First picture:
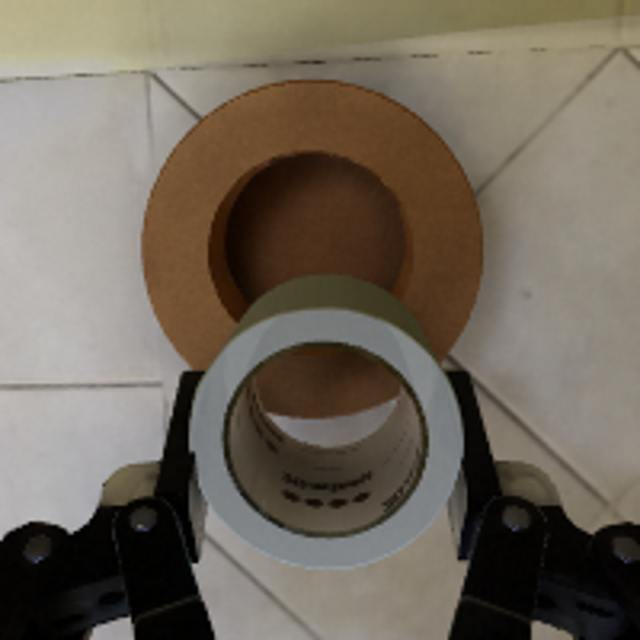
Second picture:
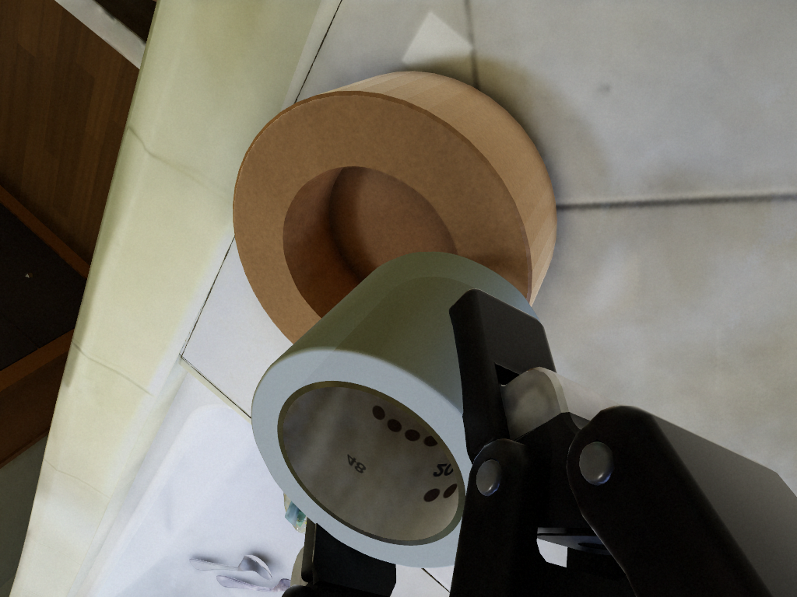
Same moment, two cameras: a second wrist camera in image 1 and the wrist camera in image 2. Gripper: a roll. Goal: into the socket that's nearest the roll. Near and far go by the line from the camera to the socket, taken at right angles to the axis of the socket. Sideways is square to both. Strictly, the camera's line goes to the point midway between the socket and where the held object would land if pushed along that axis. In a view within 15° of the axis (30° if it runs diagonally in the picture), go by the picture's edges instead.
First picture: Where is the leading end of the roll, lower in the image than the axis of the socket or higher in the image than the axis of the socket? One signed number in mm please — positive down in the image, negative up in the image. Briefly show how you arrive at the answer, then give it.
Leading end at x=328, y=377, socket at x=309, y=255
Gap along the axis ≈ 12.0 mm
Pushed straight in, it lands at x=329, y=365
Its miss has a component of 109.7 px down in the image
Scale that way ≈ 3.43 px/mm
Offset = 109.7 / 3.43 = 32.0 mm
Answer: 32.0
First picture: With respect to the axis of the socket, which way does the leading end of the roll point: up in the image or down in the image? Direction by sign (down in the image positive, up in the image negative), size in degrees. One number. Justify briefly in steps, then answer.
Leading end at x=328, y=377
30 mm back along its center line: x=326, y=413
If it were straight, that would be at x=324, y=415
The difference has a component of 1.5 px up in the image
At about 4.17 px/mm, that's 1.5 / 4.17 = 0.4 mm
Its back end leans asin(0.4 / 30) = 1° that way, so its leading end points down in the image
Answer: 1
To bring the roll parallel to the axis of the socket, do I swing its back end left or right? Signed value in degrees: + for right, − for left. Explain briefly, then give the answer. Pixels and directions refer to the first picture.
Leading end at x=328, y=377
30 mm back along its center line: x=326, y=413
If it were straight, that would be at x=324, y=415
The difference has a component of 1.5 px right
At about 4.34 px/mm, that's 1.5 / 4.34 = 0.3 mm
Its back end leans asin(0.3 / 30) = 1° that way, so its leading end points left
Answer: -1
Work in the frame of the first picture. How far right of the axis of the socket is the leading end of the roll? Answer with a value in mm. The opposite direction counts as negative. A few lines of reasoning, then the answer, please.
Leading end at x=328, y=377, socket at x=309, y=255
Gap along the axis ≈ 12.0 mm
Pushed straight in, it lands at x=329, y=365
Its miss has a component of 20.0 px right
Scale that way ≈ 3.5 px/mm
Offset = 20.0 / 3.5 = 5.7 mm
Answer: 5.7
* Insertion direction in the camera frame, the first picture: [0.07, -0.14, 0.99]
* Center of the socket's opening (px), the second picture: x=366, y=264
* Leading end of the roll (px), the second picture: x=444, y=347
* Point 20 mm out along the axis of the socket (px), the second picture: x=333, y=295
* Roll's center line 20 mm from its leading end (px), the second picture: x=416, y=389
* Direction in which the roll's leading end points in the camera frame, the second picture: [0.40, -0.45, 0.80]
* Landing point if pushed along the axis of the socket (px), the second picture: x=458, y=325
